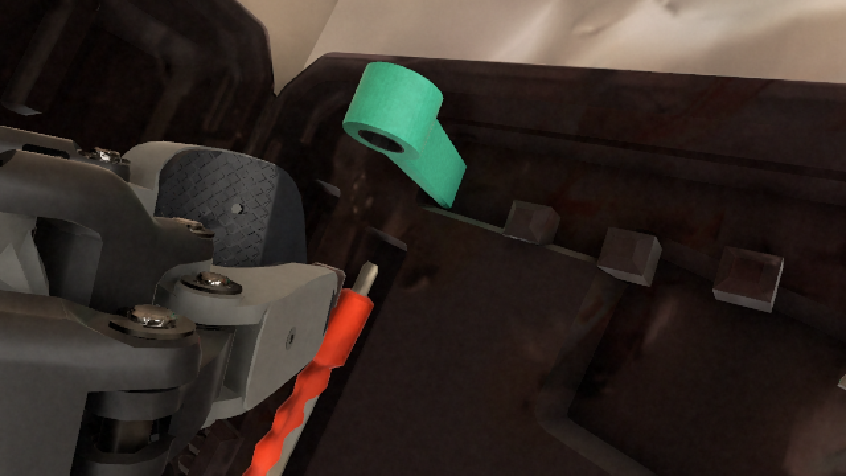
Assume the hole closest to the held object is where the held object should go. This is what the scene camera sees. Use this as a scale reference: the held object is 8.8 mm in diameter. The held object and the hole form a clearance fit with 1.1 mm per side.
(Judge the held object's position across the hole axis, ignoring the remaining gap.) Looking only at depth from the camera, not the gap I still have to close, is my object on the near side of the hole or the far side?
It's on the far side.
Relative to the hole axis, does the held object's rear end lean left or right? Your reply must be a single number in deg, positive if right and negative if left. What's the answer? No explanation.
4
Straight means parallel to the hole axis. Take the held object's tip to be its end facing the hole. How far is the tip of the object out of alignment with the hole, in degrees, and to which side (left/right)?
4 degrees, left
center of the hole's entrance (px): (381, 141)
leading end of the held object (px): (329, 266)
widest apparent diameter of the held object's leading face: 37 px
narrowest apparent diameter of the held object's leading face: 2 px
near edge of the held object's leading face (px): (329, 267)
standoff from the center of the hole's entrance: 33.6 mm
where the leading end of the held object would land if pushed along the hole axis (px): (379, 143)
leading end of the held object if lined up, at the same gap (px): (330, 266)
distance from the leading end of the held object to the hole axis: 2.6 mm
